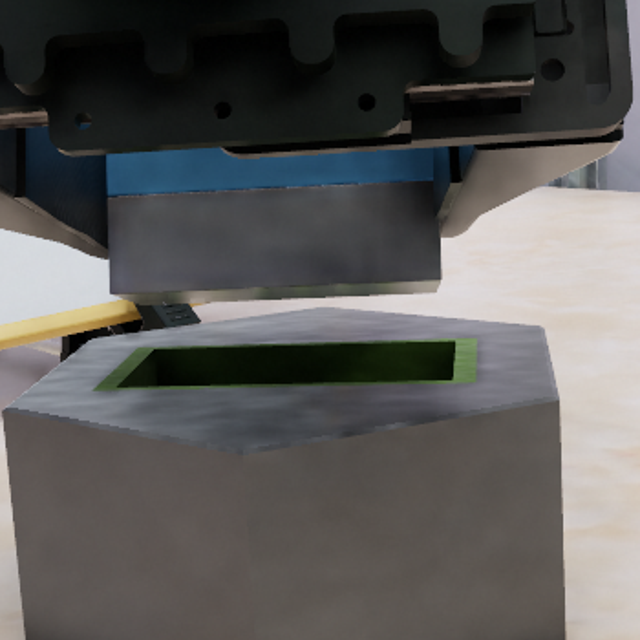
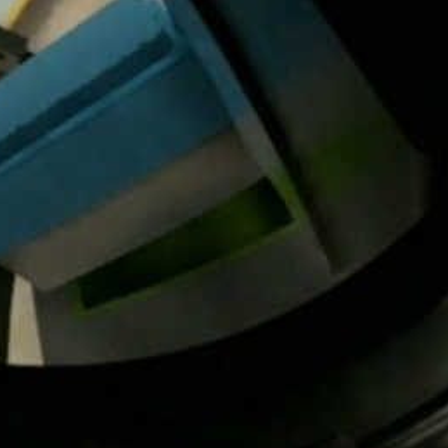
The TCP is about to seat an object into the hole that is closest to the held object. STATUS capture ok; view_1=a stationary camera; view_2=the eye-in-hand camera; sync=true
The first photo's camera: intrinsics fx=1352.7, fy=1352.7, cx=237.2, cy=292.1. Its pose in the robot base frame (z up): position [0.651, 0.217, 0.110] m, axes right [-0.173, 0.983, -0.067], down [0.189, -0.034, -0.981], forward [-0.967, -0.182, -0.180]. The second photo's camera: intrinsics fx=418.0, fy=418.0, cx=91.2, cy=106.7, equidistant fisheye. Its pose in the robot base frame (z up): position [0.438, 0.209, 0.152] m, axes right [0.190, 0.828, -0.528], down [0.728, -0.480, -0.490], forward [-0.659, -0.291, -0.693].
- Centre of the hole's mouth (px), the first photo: (291, 363)
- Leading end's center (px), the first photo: (280, 293)
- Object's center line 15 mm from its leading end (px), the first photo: (277, 220)
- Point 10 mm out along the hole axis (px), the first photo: (288, 314)
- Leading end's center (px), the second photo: (135, 196)
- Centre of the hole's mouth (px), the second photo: (167, 221)
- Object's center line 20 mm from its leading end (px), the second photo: (92, 151)
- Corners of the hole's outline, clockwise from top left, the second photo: (66, 216), (246, 124), (295, 221), (84, 310)
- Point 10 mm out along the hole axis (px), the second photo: (152, 211)
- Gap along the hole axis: 13.4 mm
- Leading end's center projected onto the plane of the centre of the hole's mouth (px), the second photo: (156, 211)
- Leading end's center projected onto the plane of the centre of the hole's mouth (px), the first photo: (284, 358)
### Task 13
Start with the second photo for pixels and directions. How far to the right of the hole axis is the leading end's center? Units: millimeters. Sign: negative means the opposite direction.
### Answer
-3.0
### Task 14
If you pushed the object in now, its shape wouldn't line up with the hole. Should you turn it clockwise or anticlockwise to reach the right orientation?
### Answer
Turn it clockwise.
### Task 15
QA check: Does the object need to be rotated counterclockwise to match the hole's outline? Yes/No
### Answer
No
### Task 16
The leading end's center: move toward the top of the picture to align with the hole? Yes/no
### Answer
No
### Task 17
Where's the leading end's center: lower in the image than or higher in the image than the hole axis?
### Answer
Higher
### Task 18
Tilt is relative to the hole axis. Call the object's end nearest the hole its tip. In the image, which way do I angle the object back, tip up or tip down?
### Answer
Tip up
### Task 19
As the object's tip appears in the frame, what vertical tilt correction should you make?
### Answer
Tip tilted up
